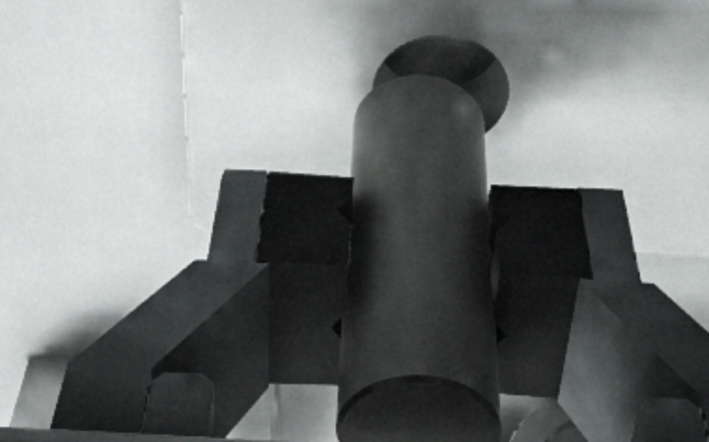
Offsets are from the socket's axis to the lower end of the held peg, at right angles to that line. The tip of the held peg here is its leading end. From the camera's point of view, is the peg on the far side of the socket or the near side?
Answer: The far side
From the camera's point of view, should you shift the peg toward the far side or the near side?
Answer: The near side
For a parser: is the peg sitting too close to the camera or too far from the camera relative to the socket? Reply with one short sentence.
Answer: It is too far from the camera.
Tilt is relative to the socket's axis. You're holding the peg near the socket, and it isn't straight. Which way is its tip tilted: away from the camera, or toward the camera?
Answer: toward
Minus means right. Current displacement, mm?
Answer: 2.8 mm
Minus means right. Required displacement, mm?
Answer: -2.8 mm
